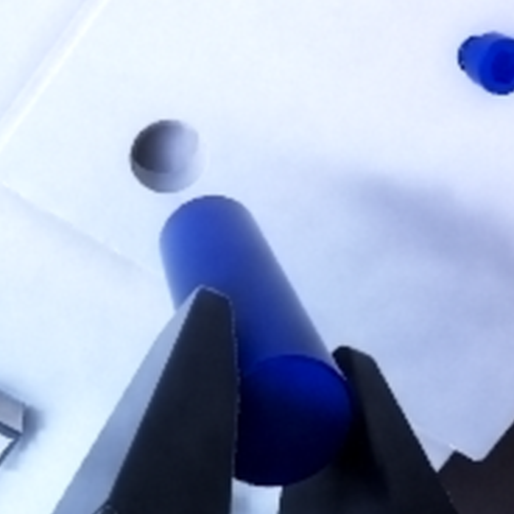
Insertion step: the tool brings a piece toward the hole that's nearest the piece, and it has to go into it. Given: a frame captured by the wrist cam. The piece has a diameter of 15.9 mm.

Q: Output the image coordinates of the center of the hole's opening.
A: [169, 157]
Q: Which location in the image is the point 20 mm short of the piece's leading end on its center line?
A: [232, 300]
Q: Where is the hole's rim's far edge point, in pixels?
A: [181, 191]
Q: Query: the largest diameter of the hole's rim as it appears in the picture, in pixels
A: 78
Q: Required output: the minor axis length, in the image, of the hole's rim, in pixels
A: 73
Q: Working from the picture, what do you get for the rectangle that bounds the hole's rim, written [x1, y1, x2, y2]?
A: [130, 120, 207, 193]
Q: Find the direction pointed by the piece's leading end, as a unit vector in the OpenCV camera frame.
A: [-0.24, -0.27, 0.93]
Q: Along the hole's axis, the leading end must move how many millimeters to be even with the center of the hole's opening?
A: 58.1 mm
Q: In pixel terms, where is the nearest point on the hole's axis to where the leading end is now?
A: [207, 271]
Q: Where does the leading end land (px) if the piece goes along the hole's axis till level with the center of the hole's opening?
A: [170, 134]
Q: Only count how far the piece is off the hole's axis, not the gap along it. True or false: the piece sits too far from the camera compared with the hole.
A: False
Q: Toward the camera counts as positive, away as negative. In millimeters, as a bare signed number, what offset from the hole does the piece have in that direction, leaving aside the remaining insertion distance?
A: 4.7
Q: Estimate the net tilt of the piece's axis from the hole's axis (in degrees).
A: 0.8
